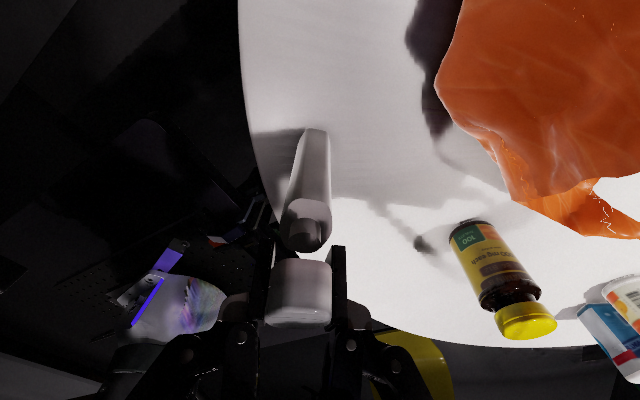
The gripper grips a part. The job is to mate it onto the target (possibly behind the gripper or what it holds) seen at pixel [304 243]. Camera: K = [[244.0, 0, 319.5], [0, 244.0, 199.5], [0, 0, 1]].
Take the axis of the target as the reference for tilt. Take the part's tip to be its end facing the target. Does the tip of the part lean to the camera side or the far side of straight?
It leans to the camera side, by 15°.
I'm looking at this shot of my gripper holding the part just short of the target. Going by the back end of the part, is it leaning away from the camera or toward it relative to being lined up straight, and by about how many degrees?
Away from the camera, 15°
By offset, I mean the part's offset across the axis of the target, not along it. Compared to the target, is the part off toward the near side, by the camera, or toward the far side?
Toward the far side, 2 mm.
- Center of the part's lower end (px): [300, 275]
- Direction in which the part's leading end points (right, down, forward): [0.03, -0.81, 0.58]
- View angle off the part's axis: 72°
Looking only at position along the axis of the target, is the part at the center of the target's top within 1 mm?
No
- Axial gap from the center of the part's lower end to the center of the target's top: 19 mm
